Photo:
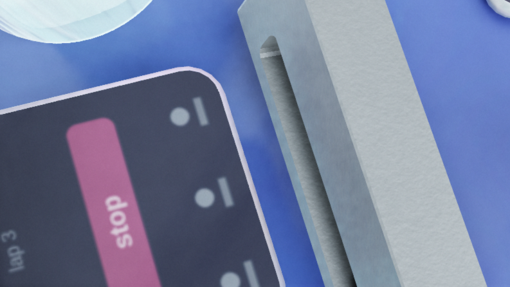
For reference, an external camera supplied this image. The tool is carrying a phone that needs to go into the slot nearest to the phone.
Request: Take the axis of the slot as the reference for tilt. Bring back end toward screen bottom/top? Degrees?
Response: Toward screen top, 2.8°
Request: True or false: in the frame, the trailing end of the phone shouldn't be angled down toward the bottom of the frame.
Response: True
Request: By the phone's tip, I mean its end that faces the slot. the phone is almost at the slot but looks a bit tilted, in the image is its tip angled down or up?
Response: its tip is angled up.
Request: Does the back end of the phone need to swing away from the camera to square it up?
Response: No
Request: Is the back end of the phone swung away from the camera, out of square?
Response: Yes
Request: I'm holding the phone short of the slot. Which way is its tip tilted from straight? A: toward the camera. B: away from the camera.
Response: A
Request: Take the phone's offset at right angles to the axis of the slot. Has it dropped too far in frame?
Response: Yes
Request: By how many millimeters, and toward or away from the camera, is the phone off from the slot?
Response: 3.4 mm away from the camera.
